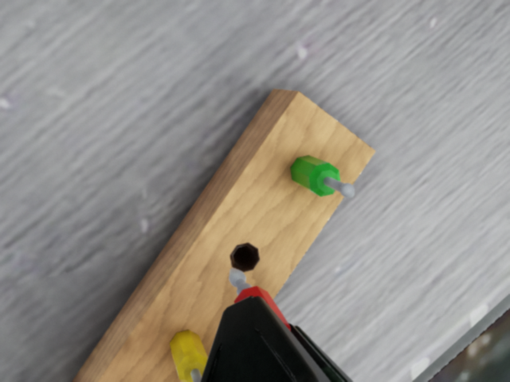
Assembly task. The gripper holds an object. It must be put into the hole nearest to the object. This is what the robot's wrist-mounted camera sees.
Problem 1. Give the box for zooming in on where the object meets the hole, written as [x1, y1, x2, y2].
[180, 220, 310, 350]
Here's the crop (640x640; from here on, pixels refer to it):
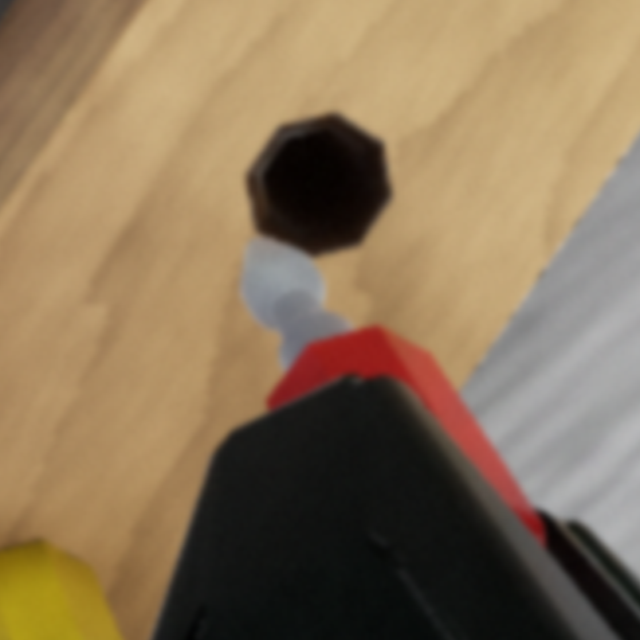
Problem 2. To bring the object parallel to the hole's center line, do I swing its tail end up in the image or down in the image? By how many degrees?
up, 10°
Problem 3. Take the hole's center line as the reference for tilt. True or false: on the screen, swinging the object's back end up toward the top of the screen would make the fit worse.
False
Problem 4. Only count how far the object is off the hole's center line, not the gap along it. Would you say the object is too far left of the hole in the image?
Yes
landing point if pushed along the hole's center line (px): [209, 180]
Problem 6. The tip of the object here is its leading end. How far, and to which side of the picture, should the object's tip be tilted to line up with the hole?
3° to the right
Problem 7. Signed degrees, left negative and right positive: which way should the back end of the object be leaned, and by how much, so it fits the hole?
-3°
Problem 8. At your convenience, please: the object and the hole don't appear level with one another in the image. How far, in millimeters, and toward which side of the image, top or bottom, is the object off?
Toward the top, 1.0 mm
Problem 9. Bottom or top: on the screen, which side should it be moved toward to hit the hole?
bottom
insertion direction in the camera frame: [-0.27, -0.19, 0.94]
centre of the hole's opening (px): [319, 186]
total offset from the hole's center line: 7.0 mm
